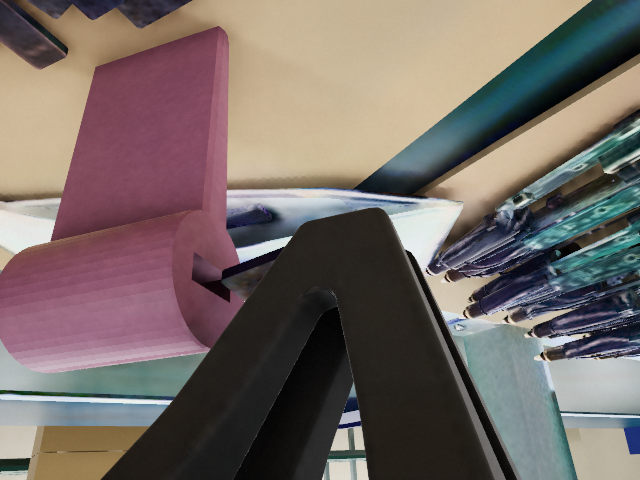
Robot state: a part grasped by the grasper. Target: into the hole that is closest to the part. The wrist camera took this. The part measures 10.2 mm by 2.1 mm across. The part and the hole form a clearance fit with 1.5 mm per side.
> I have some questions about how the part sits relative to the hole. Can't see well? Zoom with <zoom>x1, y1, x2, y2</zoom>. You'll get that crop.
<zoom>150, 210, 270, 330</zoom>
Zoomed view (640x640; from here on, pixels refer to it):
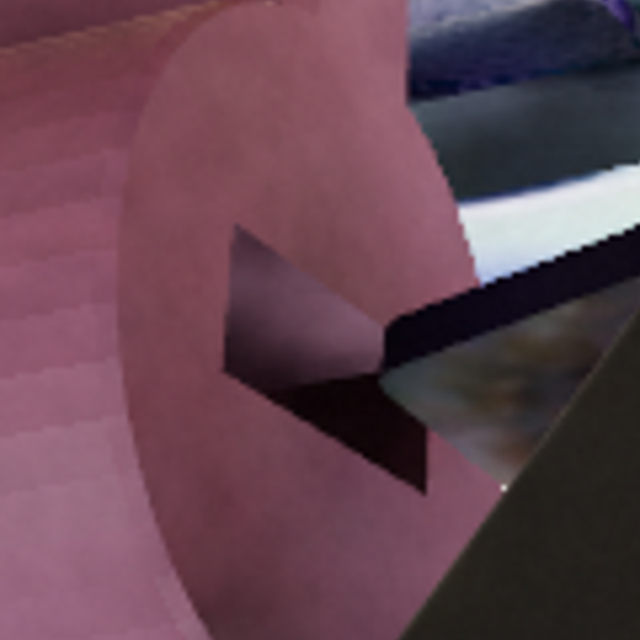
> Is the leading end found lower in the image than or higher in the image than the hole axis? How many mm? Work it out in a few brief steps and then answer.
Leading end at (464, 427), hole at (335, 366)
Gap along the axis ≈ 3.1 mm
Pushed straight in, it lands at (382, 441)
Its miss has a component of 82.0 px down in the image
Scale that way ≈ 29.63 px/mm
Offset = 82.0 / 29.63 = 2.8 mm
=> lower, 2.8 mm
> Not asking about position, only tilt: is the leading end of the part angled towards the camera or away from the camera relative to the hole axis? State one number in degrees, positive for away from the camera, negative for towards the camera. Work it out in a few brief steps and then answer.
If it were straight, the part would be seen about 64° from end-on
It's seen about 58° from end-on
Its back end leans 64 - 58 = 6° towards the camera, so its leading end points away from the camera
=> 6
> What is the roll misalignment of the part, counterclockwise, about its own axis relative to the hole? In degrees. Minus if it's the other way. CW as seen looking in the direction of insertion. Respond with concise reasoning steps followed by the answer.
Across its leading end, its midline runs from (461, 453) to (466, 401)
Matched to the hole, that would run from (465, 455) to (462, 399)
So it's rolled about 13° clockwise
=> -13
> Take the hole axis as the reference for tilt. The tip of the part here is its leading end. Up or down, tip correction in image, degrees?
Up 9°
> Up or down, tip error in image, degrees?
Down 9°
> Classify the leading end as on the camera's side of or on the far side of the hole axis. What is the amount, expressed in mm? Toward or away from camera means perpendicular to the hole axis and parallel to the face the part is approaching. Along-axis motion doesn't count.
far side, 2.4 mm
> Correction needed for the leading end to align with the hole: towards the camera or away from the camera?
towards
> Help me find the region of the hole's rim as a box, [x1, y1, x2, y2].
[221, 221, 431, 496]
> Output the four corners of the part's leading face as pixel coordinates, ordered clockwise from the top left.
(373, 325), (551, 471), (548, 522), (367, 378)
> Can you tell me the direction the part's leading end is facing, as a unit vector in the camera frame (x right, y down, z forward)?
[-0.88, 0.33, 0.34]
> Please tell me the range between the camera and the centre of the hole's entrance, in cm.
8.6 cm
